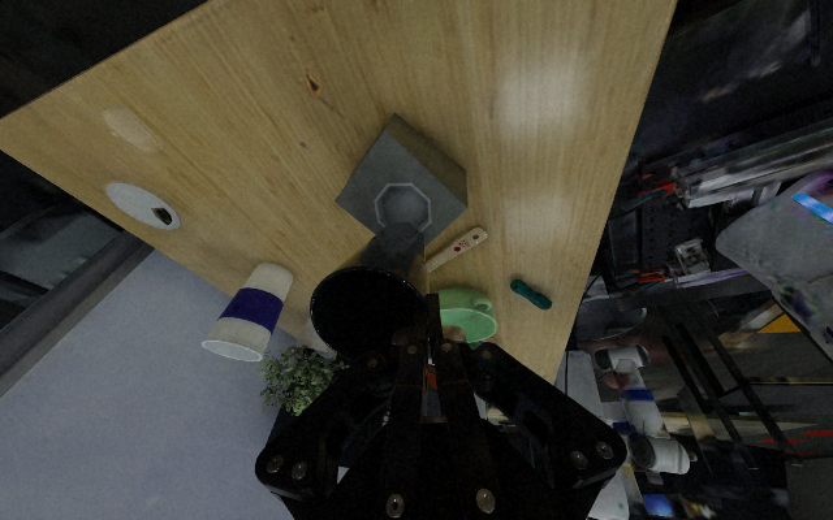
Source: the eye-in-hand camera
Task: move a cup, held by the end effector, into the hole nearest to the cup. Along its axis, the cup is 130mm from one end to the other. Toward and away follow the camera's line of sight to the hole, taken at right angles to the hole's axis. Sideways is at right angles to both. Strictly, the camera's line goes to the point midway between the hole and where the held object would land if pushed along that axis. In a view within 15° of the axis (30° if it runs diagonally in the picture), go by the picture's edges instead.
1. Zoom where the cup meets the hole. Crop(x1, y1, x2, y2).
crop(240, 90, 550, 400)
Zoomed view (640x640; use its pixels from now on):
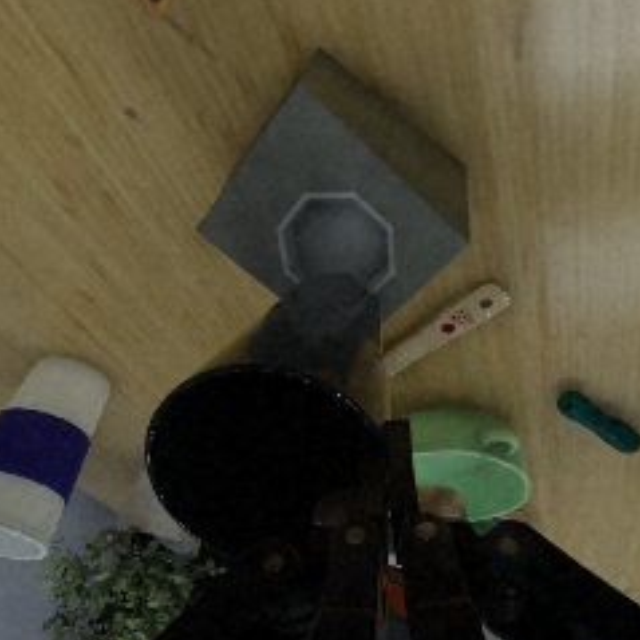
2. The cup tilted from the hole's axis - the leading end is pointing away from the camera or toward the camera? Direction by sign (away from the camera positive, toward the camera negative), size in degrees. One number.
9
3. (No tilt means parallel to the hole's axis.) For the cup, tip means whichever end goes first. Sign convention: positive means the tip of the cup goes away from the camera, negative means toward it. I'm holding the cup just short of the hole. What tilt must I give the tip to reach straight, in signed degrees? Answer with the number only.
-9
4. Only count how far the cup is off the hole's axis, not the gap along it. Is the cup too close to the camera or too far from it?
Too far
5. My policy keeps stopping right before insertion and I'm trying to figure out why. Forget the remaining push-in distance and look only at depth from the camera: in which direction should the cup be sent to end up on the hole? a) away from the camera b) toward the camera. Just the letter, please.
b
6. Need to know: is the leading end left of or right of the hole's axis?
right
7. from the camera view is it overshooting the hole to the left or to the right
to the right
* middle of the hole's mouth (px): x=336, y=251
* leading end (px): x=333, y=318
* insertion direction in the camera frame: [0.16, -0.55, 0.82]
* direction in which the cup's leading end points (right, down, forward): [0.11, -0.43, 0.90]
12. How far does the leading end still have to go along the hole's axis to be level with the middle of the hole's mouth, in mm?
Unclear from this far: about 0 to 18 mm. A closer look would settle it.
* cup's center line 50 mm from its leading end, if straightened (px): x=309, y=373
